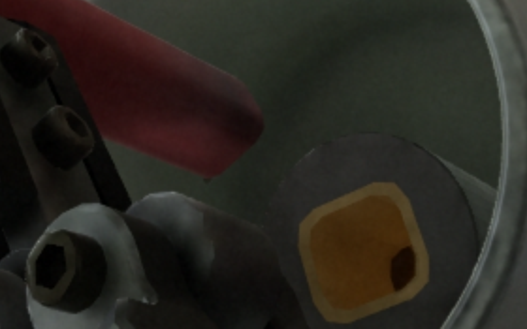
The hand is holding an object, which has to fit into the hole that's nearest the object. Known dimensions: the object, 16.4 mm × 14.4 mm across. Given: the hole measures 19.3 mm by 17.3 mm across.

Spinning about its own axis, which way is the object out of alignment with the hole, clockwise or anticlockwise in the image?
It's out anticlockwise.
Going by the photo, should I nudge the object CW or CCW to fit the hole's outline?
Nudge it 16° CW.
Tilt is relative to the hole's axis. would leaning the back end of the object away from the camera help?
no
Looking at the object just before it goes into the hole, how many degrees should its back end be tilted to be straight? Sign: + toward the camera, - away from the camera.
+2°
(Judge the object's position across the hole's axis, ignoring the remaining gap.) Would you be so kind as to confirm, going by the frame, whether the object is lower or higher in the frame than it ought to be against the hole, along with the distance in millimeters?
Higher, 10.5 mm
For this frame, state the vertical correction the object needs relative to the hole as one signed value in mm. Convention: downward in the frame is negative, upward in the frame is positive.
-10.5 mm
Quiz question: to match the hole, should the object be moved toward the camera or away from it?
Toward it
